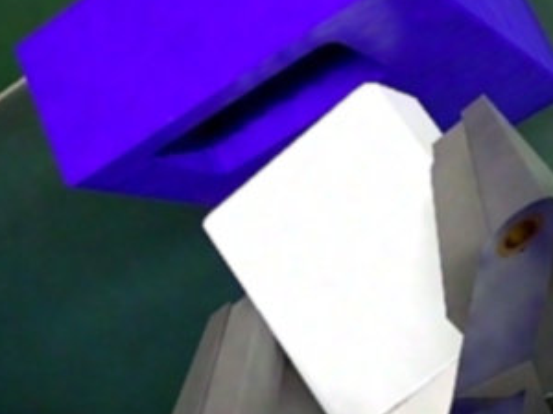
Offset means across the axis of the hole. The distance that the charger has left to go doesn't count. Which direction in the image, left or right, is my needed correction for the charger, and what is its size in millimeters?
Left, 2.6 mm
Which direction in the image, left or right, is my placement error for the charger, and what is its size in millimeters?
Right, 2.6 mm
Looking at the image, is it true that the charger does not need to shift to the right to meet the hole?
Yes
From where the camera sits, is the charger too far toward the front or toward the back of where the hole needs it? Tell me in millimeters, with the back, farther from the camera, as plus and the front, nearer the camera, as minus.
+2.3 mm
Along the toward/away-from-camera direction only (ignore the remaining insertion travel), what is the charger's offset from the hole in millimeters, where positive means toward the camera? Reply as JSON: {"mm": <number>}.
{"mm": -2.3}
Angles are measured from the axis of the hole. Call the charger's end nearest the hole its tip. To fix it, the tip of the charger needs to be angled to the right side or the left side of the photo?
It needs to be angled to the right side.
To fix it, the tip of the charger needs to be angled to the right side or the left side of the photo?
It needs to be angled to the right side.
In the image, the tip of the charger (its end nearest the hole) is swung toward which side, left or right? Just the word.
left
